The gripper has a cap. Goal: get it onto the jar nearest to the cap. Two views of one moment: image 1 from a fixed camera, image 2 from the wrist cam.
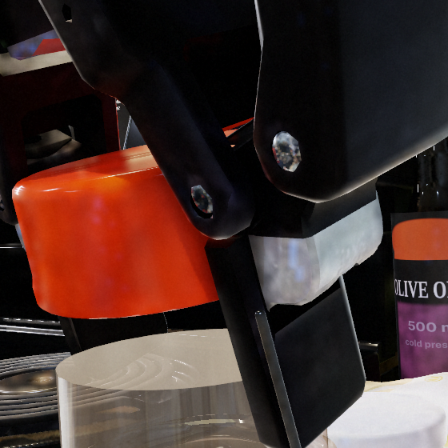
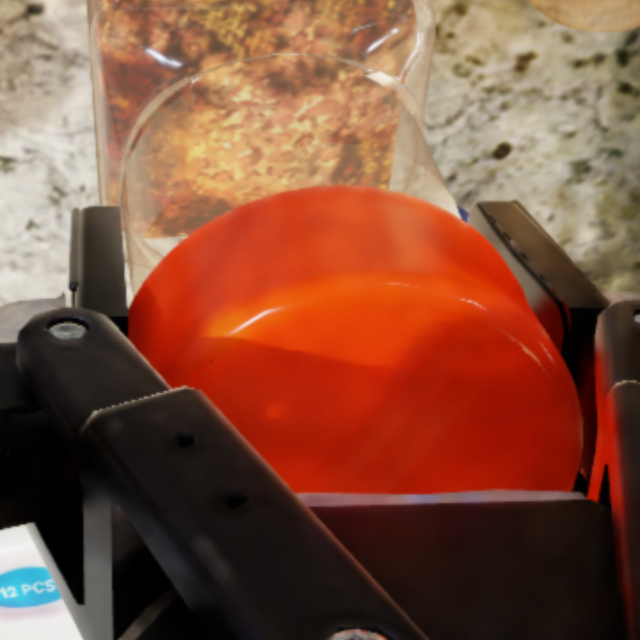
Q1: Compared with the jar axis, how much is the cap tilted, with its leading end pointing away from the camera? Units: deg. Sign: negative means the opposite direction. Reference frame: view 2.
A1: 14
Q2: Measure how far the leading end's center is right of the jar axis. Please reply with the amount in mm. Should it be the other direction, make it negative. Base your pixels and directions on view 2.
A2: -0.7
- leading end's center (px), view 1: (189, 262)
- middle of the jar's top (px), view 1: (192, 352)
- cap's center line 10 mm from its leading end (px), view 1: (178, 212)
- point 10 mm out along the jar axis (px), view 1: (189, 301)
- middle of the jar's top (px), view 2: (298, 275)
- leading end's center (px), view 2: (320, 366)
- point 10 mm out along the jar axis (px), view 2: (313, 325)
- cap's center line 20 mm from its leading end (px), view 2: (351, 466)
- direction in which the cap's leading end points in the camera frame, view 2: [-0.02, -0.43, 0.90]
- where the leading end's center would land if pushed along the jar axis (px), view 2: (294, 275)
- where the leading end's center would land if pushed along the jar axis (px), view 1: (194, 352)
